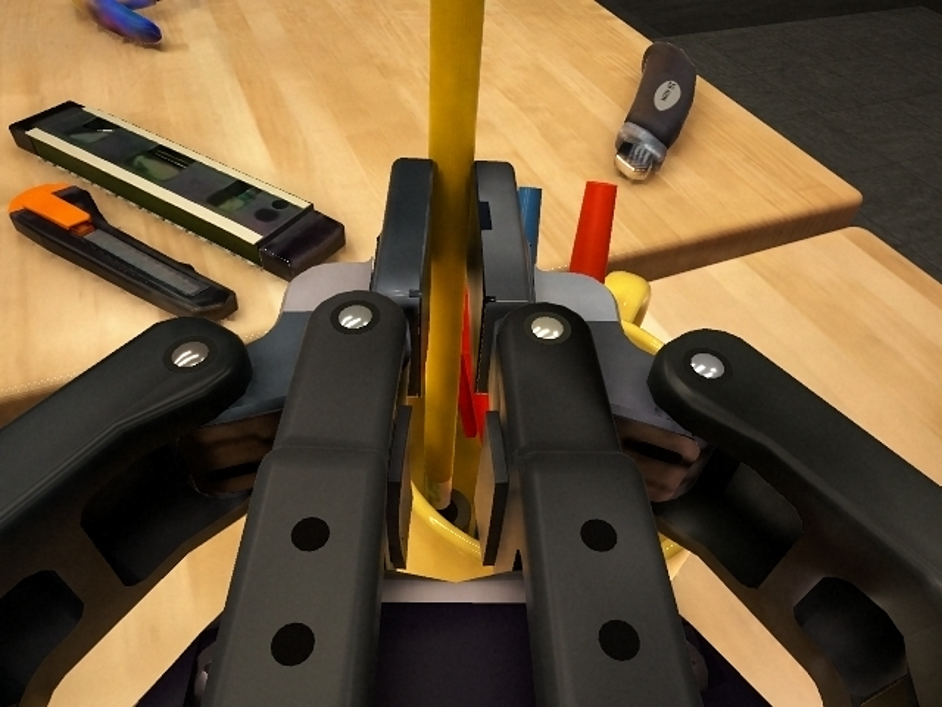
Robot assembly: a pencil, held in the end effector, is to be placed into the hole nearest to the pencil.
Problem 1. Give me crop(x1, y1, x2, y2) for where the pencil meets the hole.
crop(350, 410, 500, 560)
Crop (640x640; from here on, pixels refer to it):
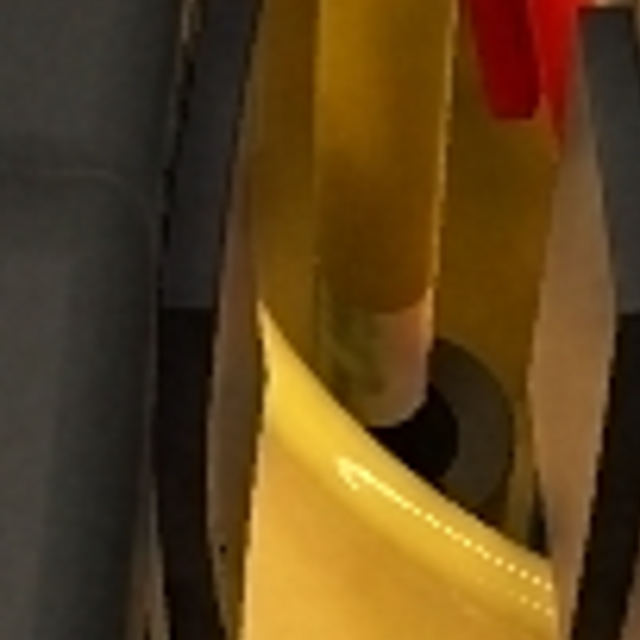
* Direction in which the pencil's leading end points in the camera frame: [-0.06, 0.68, 0.73]
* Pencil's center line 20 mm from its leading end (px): (376, 210)
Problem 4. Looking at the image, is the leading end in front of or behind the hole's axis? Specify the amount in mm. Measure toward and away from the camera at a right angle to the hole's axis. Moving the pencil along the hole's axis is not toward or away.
3 mm in front
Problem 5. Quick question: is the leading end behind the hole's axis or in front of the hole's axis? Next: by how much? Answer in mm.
3 mm in front
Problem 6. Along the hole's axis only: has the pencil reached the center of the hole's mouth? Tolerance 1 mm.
No
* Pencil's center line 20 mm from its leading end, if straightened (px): (380, 208)
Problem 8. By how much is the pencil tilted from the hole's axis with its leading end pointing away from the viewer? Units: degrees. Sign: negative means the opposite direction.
0.5
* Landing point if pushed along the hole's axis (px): (364, 466)
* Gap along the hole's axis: 12 mm
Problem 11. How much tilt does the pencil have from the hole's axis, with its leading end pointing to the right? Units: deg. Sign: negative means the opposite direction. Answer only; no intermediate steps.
0.6
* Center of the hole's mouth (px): (400, 428)
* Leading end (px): (369, 378)
